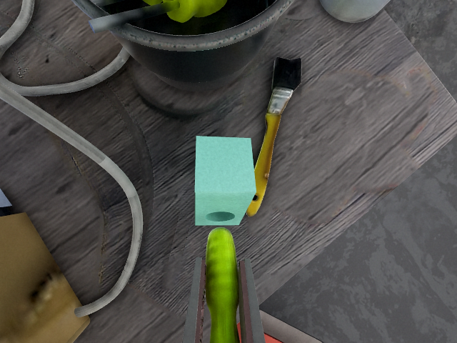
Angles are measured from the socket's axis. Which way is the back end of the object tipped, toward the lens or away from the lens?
Toward the lens
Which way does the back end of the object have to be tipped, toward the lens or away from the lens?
Away from the lens
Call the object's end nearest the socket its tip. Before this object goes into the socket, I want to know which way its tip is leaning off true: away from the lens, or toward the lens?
Away from the lens
